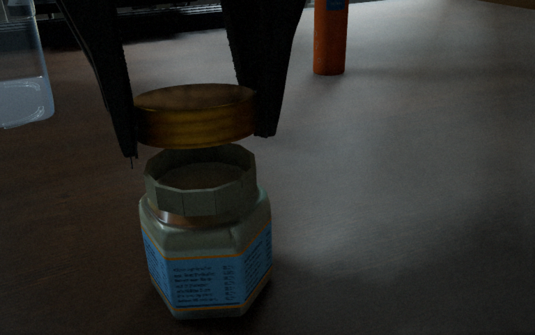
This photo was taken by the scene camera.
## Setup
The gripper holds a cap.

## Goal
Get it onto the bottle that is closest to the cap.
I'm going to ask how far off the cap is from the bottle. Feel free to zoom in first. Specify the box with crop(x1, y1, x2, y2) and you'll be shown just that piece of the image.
crop(110, 40, 340, 270)
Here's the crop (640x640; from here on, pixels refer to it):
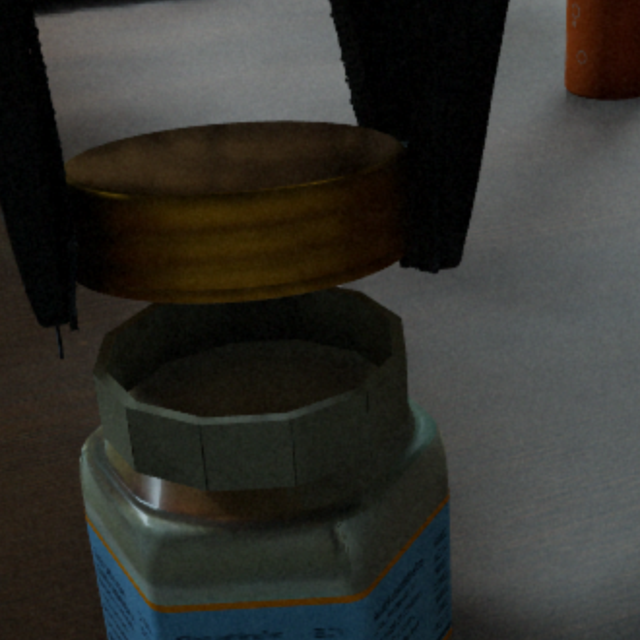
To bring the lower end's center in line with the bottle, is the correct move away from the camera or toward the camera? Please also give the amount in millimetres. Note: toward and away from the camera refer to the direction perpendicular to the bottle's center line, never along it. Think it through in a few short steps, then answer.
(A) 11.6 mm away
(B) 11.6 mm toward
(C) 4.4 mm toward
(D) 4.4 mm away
Lower end at [242, 248], bottle at [252, 344]
Gap along the axis ≈ 6.9 mm
Pushed straight on, it lands at [248, 300]
Its miss has a component of 43.8 px away from the camera
Scale that way ≈ 3.76 px/mm
Offset = 43.8 / 3.76 = 11.6 mm
So: B
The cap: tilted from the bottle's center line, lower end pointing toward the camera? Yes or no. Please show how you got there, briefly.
If it were straight, the cap would be seen about 67° from end-on
It's seen about 74° from end-on
Its tail end leans 74 - 67 = 7° away from the camera, so its lower end points toward the camera
So: Yes
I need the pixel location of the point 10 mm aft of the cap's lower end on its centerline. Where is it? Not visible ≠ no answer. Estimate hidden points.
[234, 165]
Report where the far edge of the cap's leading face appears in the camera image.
[238, 205]
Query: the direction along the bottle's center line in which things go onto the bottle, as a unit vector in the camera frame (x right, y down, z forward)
[0.02, 0.88, 0.47]
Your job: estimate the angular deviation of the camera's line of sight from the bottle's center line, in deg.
63°
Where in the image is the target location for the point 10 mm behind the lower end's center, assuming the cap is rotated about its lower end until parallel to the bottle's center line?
[234, 168]
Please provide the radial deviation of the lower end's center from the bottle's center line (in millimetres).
11.6 mm
